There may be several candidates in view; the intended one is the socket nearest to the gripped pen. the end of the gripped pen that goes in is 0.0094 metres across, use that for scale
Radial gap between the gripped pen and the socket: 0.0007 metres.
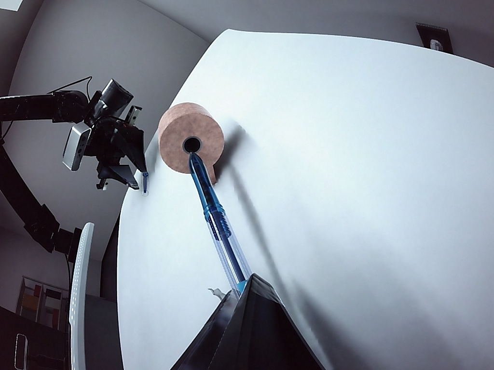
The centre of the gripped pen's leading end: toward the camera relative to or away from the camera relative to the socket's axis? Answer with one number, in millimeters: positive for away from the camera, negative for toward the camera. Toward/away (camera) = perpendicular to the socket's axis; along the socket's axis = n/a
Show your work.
Leading end at [191, 150], socket at [192, 145]
Gap along the axis ≈ 2.0 mm
Pushed straight in, it lands at [190, 149]
Its miss has a component of 2.6 px away from the camera
Scale that way ≈ 1.36 px/mm
Offset = 2.6 / 1.36 = 1.9 mm
Final answer: 1.9
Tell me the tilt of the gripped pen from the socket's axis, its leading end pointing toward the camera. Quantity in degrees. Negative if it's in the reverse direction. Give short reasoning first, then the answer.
If it were straight, the gripped pen would be seen about 26° from end-on
It's seen about 37° from end-on
Its rear end leans 37 - 26 = 11° away from the camera, so its leading end points toward the camera
Final answer: 11
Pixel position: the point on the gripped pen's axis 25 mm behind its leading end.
[199, 174]
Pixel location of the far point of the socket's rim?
[194, 152]
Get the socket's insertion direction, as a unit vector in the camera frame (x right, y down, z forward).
[-0.36, -0.54, 0.76]
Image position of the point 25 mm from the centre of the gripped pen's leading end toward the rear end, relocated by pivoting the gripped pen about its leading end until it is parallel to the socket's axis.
[197, 168]
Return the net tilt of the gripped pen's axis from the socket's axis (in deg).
10
